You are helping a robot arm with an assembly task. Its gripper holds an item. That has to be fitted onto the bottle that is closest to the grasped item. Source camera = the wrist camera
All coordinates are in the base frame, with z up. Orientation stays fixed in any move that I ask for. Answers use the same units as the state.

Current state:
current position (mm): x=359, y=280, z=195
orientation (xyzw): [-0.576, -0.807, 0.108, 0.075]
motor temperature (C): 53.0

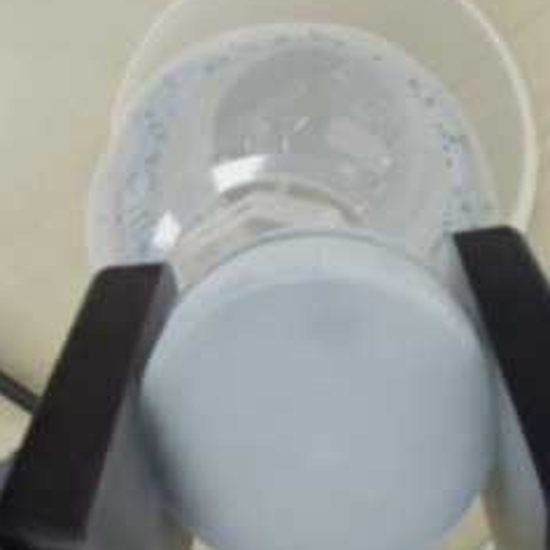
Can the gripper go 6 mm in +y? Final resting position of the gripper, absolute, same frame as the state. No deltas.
x=359, y=286, z=195
